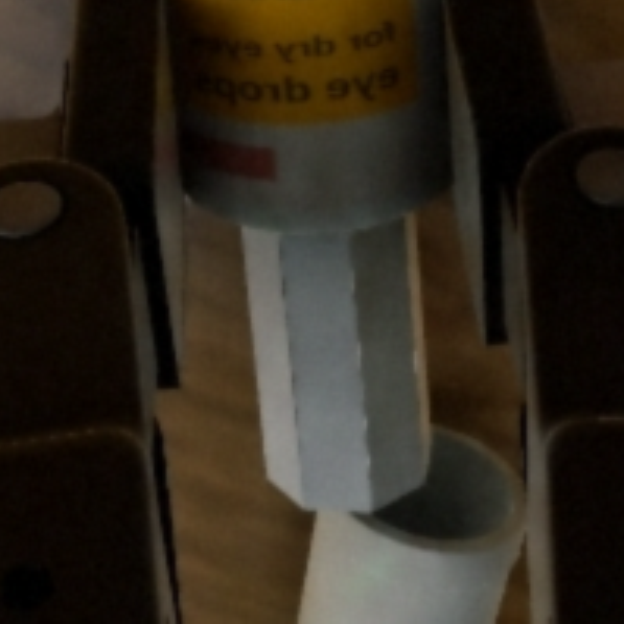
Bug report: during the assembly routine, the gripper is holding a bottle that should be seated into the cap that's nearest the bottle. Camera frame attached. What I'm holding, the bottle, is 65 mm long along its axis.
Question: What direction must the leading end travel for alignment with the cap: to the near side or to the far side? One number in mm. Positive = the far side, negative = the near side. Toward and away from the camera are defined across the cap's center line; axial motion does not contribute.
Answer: +7
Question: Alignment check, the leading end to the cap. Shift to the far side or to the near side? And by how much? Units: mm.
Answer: 7 mm to the far side
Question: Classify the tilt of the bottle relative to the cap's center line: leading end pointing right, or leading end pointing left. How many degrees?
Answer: 15° right
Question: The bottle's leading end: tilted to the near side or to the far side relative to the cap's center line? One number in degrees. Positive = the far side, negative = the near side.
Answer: +4
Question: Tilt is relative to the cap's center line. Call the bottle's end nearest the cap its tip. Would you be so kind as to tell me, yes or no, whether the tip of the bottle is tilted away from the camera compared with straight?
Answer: Yes
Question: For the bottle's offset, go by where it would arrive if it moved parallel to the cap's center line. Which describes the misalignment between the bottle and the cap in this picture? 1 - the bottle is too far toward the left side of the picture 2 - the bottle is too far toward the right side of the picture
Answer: 1
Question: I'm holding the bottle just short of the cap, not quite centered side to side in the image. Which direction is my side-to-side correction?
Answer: Rightward.
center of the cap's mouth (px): [426, 481]
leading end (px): [350, 460]
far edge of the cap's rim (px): [435, 432]
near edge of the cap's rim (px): [416, 535]
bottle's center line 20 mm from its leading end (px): [332, 260]
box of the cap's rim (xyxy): [339, 428, 513, 539]
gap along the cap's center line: 4 mm
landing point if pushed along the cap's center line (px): [340, 502]
